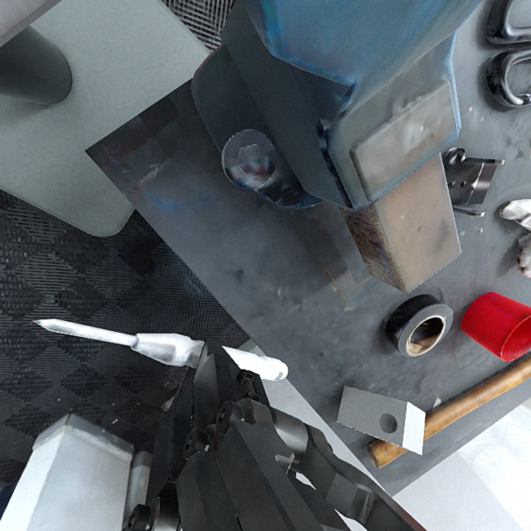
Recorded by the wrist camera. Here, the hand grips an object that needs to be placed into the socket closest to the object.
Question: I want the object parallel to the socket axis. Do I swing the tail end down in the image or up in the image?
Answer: Up

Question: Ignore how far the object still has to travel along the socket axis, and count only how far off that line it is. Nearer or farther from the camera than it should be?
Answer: farther

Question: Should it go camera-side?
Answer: Yes.

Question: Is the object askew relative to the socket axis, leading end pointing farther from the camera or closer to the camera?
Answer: Farther

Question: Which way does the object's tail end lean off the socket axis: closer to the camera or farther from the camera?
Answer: Closer
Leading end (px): (282, 371)
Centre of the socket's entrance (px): (388, 423)
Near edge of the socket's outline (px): (396, 427)
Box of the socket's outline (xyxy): [379, 413, 397, 433]
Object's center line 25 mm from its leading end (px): (256, 366)
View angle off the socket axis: 26°
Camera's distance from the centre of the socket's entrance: 28.3 cm
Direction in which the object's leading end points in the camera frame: [0.62, 0.38, 0.68]
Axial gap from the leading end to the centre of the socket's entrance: 130 mm
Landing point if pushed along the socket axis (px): (382, 420)
